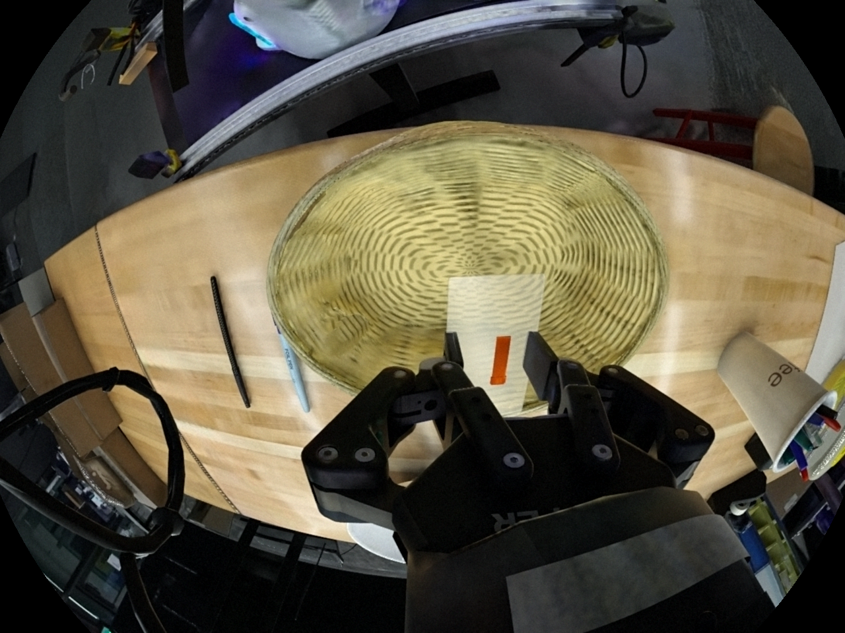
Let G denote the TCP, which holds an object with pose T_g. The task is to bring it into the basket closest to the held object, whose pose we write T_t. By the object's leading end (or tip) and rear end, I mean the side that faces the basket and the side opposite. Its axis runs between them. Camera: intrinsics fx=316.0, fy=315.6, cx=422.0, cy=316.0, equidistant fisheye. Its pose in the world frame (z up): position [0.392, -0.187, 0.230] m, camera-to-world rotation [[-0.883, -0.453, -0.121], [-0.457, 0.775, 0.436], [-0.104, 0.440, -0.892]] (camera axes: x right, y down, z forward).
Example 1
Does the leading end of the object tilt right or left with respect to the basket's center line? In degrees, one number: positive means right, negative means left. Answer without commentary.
-8
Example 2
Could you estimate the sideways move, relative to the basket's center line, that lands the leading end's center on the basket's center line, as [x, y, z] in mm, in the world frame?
[21.8, -18.5, 0.0]
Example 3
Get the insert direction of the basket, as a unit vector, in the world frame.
[0.00, 0.00, -1.00]
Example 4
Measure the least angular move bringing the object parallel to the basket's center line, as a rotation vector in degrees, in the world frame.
[-6, 5, 0]
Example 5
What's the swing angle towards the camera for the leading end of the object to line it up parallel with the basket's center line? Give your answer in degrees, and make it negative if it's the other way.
1
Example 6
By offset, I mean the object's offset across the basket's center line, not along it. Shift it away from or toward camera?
Toward
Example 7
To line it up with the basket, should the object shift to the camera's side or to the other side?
the camera's side
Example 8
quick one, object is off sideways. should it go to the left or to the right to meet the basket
to the left
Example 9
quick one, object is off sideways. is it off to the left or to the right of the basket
to the right
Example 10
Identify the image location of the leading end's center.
x=490, y=353
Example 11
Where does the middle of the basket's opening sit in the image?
x=474, y=302
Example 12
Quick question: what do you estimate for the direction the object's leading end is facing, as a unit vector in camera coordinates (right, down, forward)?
[-0.02, -0.40, 0.92]
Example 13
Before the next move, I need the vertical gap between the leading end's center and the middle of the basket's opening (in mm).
7 mm
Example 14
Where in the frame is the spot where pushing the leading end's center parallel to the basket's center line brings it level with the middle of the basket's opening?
x=489, y=346
